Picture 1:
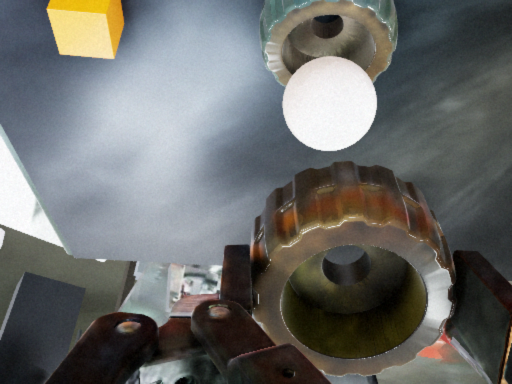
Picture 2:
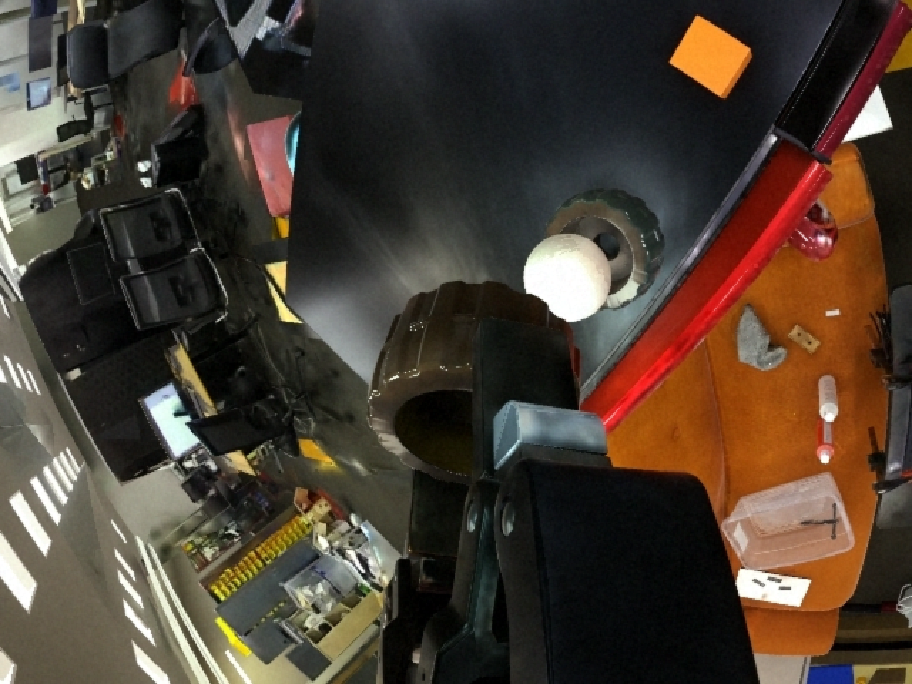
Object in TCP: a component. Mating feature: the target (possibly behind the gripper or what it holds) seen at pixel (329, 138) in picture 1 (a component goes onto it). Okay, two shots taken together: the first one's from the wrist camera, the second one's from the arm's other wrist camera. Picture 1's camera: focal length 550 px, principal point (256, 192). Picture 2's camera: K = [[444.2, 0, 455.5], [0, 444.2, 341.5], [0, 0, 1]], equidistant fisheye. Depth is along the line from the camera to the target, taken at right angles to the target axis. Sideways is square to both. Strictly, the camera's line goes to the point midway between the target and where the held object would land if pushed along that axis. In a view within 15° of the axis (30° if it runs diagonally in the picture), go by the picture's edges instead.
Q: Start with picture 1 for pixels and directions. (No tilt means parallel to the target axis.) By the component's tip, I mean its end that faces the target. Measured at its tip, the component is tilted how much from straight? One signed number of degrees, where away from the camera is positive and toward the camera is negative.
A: +27.0°

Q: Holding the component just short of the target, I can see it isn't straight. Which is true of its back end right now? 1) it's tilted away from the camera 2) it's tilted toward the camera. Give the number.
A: 2

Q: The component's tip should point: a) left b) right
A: b

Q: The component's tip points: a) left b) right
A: a

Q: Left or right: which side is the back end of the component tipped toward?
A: Right

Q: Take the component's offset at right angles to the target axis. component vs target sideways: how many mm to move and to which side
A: 5 mm, left

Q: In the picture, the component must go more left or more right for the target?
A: More left

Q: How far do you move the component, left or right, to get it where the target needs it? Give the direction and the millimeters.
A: 5 mm left
